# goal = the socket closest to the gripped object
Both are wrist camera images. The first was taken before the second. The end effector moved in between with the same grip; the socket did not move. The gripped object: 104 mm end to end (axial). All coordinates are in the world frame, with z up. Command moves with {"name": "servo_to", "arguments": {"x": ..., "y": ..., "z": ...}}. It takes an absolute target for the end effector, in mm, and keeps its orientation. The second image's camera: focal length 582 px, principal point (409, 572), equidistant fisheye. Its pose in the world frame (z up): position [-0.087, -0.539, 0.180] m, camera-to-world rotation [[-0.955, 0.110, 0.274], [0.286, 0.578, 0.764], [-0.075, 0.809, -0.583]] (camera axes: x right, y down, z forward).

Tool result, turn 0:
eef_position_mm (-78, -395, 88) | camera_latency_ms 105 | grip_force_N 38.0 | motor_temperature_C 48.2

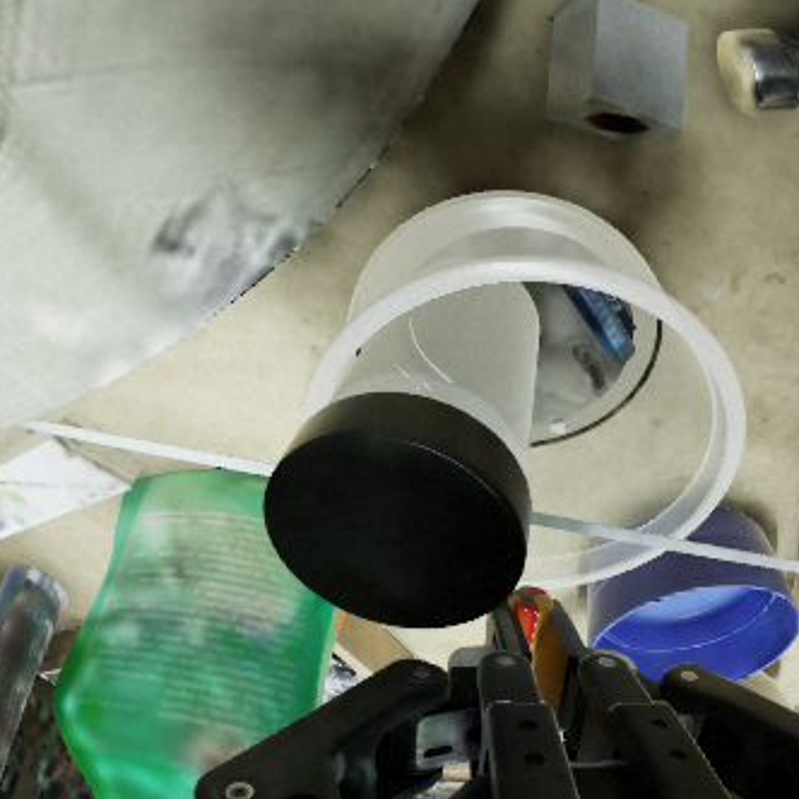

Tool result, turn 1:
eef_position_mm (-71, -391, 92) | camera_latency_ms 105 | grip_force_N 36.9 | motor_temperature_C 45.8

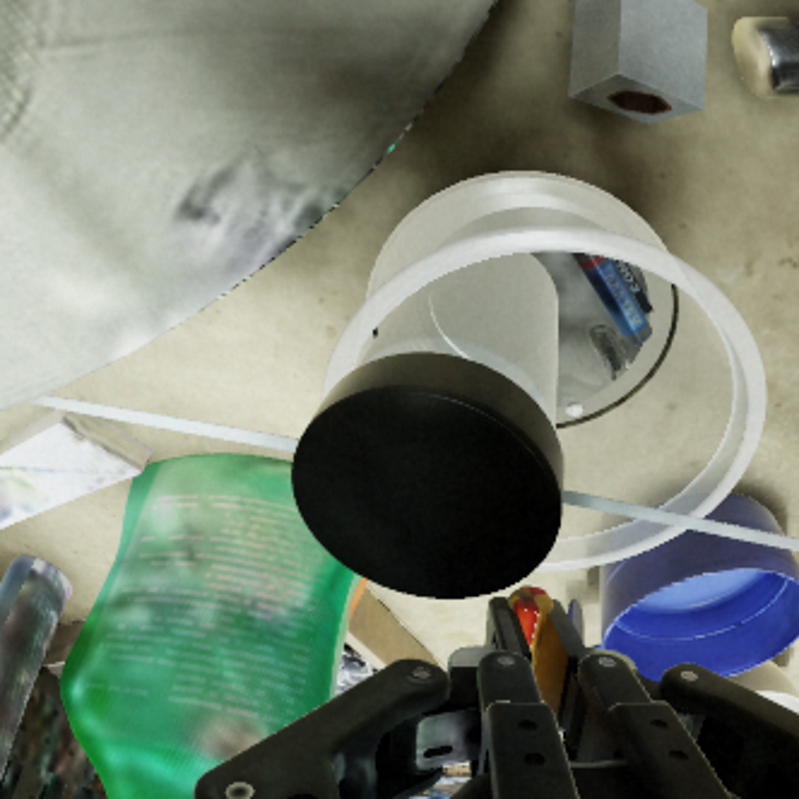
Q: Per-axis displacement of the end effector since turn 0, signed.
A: (7, 4, 4)
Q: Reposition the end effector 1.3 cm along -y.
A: {"name": "servo_to", "arguments": {"x": -71, "y": -404, "z": 92}}
